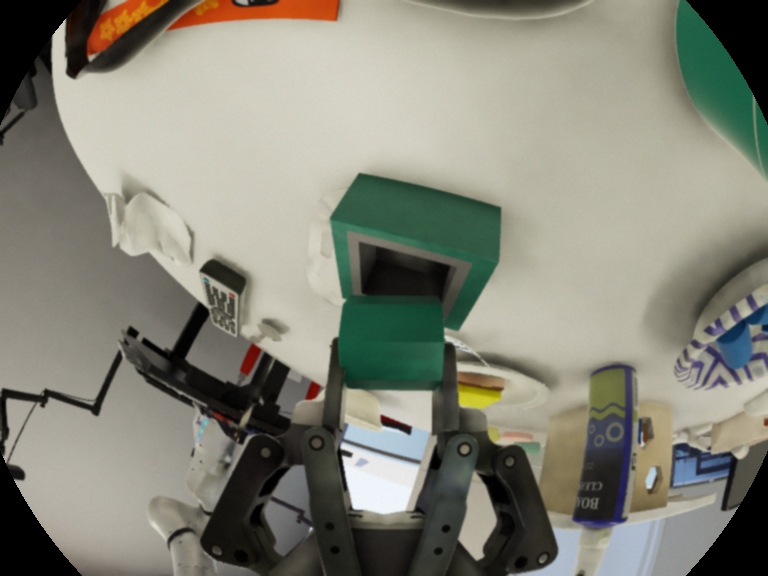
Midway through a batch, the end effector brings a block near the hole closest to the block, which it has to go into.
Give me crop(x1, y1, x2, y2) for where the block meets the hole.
crop(290, 200, 550, 460)
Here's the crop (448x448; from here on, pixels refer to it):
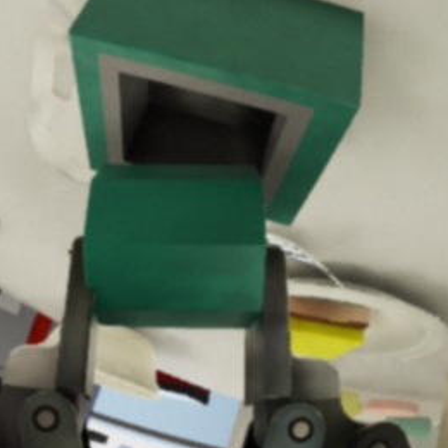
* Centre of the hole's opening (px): (194, 141)
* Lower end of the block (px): (179, 180)
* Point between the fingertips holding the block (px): (177, 251)
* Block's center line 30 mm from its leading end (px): (176, 284)
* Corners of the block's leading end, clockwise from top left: (102, 161), (255, 162), (248, 198), (112, 196)
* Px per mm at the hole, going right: 3.8
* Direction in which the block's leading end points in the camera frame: [0.05, -0.83, 0.56]
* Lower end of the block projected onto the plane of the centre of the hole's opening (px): (185, 163)
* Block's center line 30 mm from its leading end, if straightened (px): (145, 280)
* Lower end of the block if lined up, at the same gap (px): (188, 159)

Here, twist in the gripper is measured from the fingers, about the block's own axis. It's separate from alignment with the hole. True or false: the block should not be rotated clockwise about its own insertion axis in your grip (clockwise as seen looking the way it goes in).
False

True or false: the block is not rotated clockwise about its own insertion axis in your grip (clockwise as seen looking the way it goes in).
True

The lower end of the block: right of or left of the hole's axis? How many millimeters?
Left, 0.5 mm

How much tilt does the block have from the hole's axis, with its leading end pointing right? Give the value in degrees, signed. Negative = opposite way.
-14

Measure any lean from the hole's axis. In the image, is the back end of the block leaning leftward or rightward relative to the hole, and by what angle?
Rightward, 14°

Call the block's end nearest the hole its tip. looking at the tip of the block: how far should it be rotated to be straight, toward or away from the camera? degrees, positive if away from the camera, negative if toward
-3°

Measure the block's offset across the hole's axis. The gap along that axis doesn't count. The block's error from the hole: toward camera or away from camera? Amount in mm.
Away from camera, 11.9 mm.

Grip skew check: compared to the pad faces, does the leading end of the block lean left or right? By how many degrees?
0°
